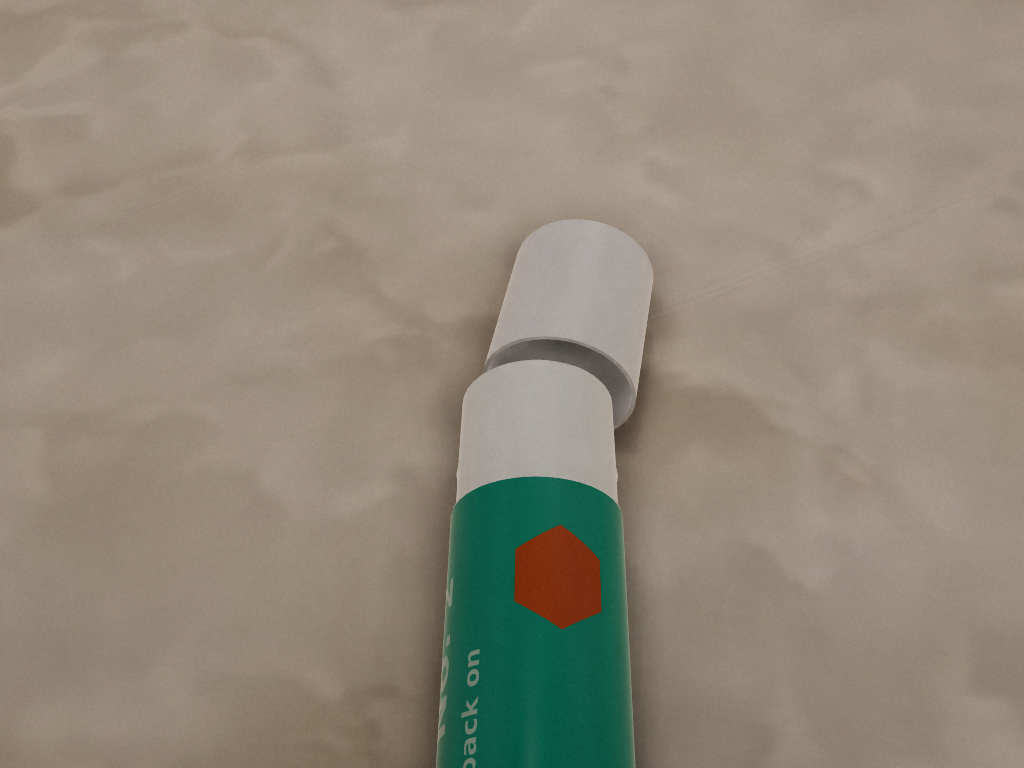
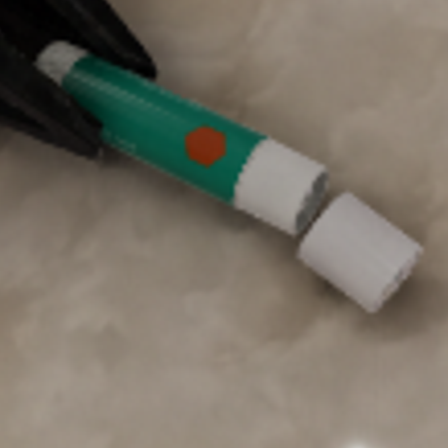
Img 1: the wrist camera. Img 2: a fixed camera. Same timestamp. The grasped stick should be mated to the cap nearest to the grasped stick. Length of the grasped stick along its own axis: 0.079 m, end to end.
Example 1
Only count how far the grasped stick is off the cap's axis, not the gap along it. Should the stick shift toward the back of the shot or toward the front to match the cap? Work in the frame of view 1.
Toward the back
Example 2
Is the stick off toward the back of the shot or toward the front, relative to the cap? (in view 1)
Toward the front
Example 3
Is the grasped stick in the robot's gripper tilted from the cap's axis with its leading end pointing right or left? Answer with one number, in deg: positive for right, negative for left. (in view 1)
-10.4
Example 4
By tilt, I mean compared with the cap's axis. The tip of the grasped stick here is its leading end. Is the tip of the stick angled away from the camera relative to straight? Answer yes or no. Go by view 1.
no
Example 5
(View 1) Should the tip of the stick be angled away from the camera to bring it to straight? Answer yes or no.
yes
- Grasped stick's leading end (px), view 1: (537, 403)
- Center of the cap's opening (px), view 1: (558, 390)
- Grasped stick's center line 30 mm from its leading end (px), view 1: (536, 641)
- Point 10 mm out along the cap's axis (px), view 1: (544, 453)
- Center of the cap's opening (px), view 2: (323, 225)
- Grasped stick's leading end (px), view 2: (312, 202)
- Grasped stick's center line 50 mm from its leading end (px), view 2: (139, 118)
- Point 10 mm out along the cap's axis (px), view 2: (291, 200)
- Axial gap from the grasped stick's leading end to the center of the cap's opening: 5.2 mm
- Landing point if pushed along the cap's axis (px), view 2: (329, 215)
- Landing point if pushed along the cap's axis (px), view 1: (544, 371)
